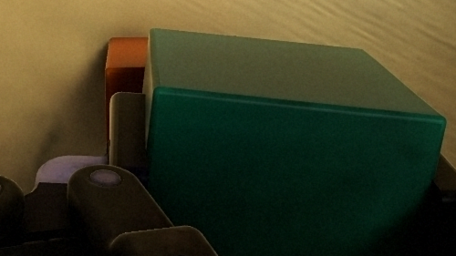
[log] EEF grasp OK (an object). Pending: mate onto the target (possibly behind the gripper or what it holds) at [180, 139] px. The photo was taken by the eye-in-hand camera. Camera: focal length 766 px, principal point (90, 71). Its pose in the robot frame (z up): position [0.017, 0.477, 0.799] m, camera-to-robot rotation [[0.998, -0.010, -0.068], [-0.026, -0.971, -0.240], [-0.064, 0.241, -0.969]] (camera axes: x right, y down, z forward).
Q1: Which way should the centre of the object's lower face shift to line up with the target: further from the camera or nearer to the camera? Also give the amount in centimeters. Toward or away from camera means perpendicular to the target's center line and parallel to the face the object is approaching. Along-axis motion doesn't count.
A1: 0.11 cm further
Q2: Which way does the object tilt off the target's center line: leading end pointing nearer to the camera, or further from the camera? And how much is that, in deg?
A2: 1° nearer
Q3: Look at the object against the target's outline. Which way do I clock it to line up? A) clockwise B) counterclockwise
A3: B
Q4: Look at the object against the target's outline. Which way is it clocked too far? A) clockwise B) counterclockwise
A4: A
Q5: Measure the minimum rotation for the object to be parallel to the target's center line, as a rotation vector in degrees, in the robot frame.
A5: [-1, 0, 0]
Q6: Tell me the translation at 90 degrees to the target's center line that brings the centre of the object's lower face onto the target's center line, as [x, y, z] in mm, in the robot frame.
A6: [-13.9, -4.8, 0.0]
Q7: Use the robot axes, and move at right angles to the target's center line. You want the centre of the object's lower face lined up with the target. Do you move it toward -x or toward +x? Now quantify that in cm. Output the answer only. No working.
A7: 1.39 cm -x
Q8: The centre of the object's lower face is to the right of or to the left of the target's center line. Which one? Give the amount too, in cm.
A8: 1.46 cm right
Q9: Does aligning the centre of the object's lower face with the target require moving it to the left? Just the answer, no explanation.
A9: yes
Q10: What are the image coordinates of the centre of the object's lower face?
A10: (241, 139)
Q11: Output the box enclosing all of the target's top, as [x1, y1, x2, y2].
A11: [103, 65, 258, 208]
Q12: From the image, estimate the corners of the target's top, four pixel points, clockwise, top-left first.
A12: (103, 67), (258, 65), (254, 208), (106, 208)
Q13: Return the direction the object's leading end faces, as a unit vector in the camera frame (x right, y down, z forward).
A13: [0.05, -0.26, 0.97]
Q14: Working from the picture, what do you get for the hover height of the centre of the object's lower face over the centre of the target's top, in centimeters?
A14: 1.44
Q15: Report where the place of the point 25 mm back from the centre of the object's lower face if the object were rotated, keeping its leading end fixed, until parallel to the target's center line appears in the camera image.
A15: (256, 178)
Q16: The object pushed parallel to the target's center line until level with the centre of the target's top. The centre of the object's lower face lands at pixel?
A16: (234, 121)
